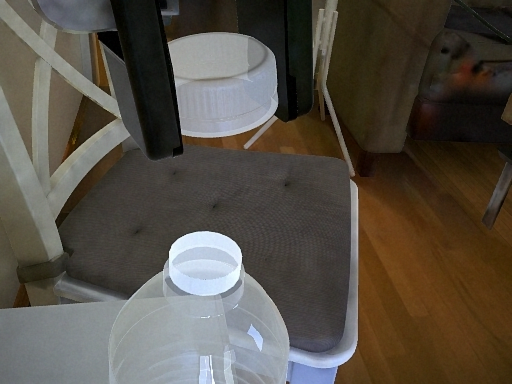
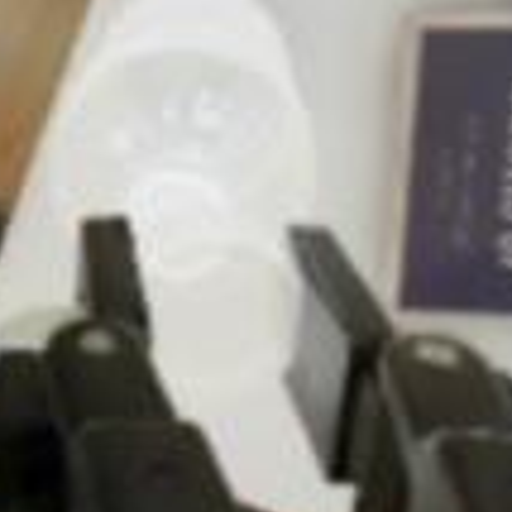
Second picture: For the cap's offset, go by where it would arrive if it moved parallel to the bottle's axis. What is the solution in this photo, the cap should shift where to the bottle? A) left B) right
A
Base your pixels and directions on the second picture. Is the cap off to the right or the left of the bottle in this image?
The right
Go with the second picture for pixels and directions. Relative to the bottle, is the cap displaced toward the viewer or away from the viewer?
Toward the viewer
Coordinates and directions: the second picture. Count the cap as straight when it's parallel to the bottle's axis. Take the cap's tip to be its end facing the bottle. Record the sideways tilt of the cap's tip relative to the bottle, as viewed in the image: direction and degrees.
Left, 9.6°
